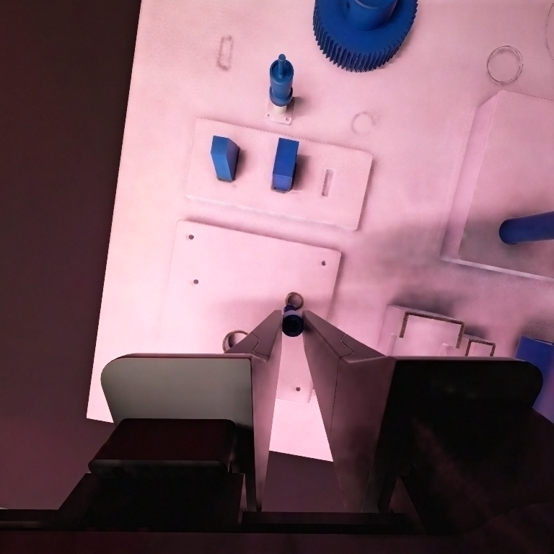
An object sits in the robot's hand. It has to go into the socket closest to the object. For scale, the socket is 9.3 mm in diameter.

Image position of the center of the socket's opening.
(294, 301)
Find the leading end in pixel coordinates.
(289, 310)
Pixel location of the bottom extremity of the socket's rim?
(294, 307)
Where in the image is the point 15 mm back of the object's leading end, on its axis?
(291, 317)
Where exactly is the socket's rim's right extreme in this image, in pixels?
(301, 301)
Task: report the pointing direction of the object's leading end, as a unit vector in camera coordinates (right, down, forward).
[0.00, -0.13, 0.99]
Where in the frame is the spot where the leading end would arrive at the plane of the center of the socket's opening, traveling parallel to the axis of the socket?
(289, 309)
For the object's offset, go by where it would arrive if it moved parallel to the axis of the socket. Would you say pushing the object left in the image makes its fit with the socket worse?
Yes
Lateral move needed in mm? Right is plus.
3 mm
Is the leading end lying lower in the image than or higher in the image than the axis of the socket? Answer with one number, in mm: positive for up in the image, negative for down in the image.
-6
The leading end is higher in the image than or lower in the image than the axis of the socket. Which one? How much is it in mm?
lower, 6 mm
